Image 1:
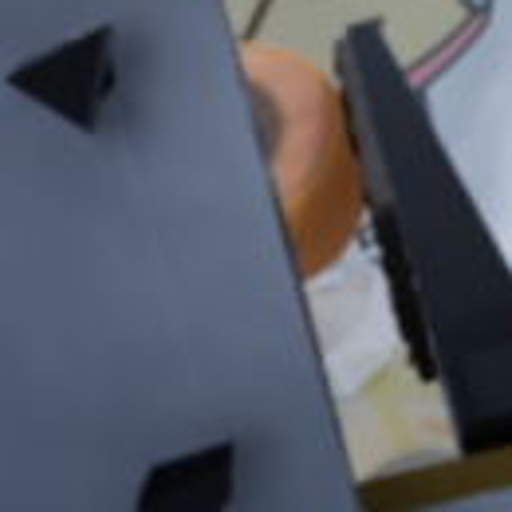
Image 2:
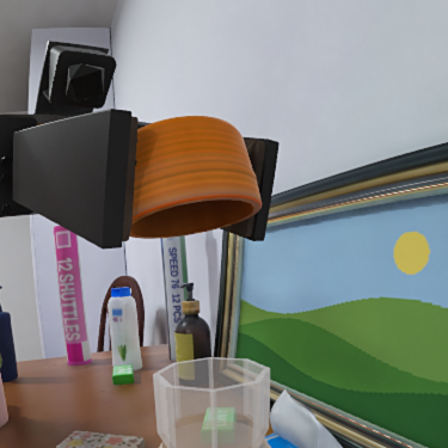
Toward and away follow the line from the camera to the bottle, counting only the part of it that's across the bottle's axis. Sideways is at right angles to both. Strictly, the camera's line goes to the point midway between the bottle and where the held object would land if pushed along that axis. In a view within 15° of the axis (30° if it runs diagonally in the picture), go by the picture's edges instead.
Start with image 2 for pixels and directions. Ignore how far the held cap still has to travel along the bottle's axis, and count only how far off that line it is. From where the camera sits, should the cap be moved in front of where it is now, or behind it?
in front

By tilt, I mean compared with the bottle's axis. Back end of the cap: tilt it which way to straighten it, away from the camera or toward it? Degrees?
Toward the camera, 5°

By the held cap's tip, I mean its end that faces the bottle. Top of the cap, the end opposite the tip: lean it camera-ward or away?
Camera-ward

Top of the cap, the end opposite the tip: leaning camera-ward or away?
Away

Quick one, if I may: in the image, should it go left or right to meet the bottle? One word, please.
right

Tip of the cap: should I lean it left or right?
Left.

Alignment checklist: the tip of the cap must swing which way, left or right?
left

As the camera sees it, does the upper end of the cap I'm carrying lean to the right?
No
